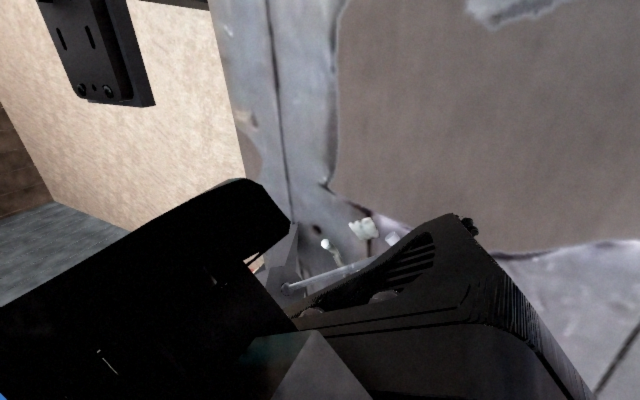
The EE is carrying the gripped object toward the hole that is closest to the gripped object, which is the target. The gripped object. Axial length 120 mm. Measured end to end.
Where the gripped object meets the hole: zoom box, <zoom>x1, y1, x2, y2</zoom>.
<zoom>250, 240, 350, 340</zoom>
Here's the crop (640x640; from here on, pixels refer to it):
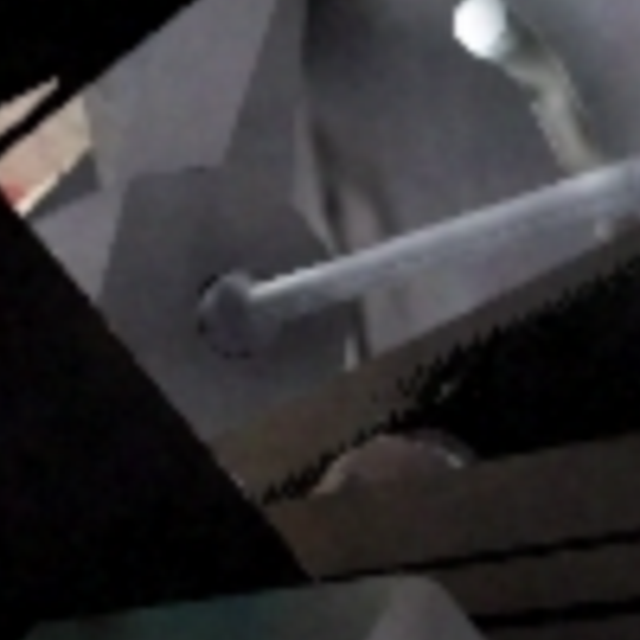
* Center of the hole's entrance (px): (230, 316)
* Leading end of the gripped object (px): (231, 317)
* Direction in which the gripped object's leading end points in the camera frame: [-0.61, 0.40, 0.69]
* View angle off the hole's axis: 38 deg
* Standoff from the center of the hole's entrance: 0.8 mm
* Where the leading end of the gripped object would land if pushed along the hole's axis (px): (226, 319)
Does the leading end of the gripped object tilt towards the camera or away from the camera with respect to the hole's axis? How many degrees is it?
6 deg away
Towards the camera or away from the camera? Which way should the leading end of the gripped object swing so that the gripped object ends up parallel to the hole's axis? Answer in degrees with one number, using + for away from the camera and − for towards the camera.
-6
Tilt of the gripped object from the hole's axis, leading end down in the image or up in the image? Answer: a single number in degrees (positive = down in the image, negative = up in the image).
-1
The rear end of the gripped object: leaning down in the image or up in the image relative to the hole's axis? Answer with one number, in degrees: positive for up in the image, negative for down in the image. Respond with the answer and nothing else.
-1
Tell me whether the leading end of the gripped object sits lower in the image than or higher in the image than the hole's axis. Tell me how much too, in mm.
0.1 mm lower
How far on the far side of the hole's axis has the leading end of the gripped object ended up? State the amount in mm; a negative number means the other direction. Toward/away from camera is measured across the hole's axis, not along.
-0.6
